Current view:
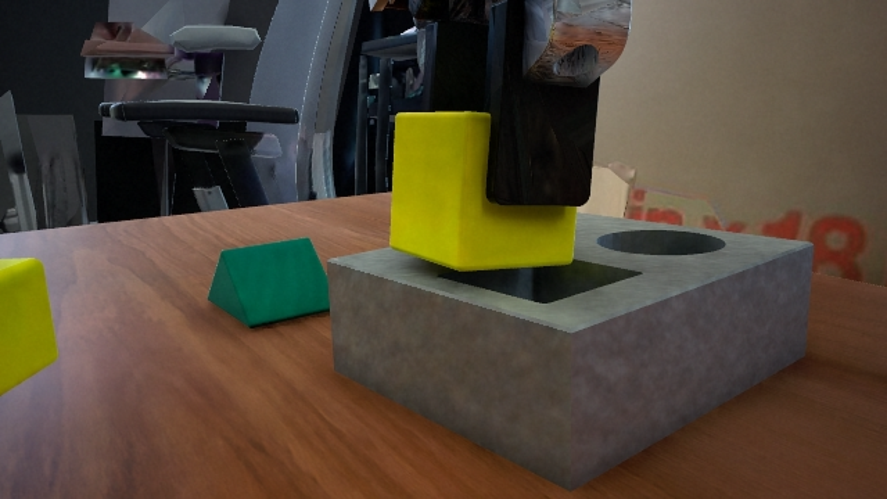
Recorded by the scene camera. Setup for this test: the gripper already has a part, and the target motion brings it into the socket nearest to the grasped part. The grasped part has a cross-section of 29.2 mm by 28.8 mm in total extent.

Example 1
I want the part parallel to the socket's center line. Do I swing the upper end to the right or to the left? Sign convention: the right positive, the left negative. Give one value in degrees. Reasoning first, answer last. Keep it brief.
Lower end at (478, 257)
20 mm back along its center line: (484, 163)
If it were straight, that would be at (476, 163)
The difference has a component of 7.6 px to the right
At about 4.77 px/mm, that's 7.6 / 4.77 = 1.6 mm
Its upper end leans asin(1.6 / 20) = 5° that way, so its lower end points to the left
So: -5
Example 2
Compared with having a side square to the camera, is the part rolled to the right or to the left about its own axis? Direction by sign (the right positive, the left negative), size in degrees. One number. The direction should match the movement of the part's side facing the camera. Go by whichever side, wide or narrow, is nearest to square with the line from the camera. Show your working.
Across its lower end, its midline runs from (419, 260) to (531, 254)
Square to the camera, that would run from (411, 253) to (546, 261)
So it's rolled about 35° to the right
So: +35
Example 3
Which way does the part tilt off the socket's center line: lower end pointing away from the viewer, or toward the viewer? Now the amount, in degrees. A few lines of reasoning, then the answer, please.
If it were straight, the part would be seen about 77° from end-on
It's seen about 81° from end-on
Its upper end leans 81 - 77 = 4° away from the viewer, so its lower end points toward the viewer
So: Toward, 4°
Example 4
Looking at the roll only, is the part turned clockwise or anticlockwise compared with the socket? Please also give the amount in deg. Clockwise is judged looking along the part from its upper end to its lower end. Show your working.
Across its lower end, its midline runs from (419, 260) to (531, 254)
Matched to the socket, that would run from (425, 261) to (525, 252)
So it's rolled about 9° clockwise
So: Clockwise, 9°
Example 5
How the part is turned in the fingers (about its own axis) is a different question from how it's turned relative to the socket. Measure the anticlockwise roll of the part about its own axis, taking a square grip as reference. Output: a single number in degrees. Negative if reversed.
+8
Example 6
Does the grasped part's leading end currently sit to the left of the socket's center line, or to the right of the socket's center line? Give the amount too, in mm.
Left, 12.4 mm
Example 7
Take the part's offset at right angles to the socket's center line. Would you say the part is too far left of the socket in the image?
Yes
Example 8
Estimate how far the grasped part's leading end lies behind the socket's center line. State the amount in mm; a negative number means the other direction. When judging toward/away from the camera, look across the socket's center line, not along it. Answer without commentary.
+8.3
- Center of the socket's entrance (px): (538, 274)
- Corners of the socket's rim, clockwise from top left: (434, 275), (534, 251), (645, 272), (543, 304)
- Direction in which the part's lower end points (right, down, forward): [-0.05, 0.99, 0.15]
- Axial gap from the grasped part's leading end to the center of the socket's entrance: 1.9 mm
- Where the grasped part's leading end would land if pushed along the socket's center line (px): (478, 265)
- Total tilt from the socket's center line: 6°
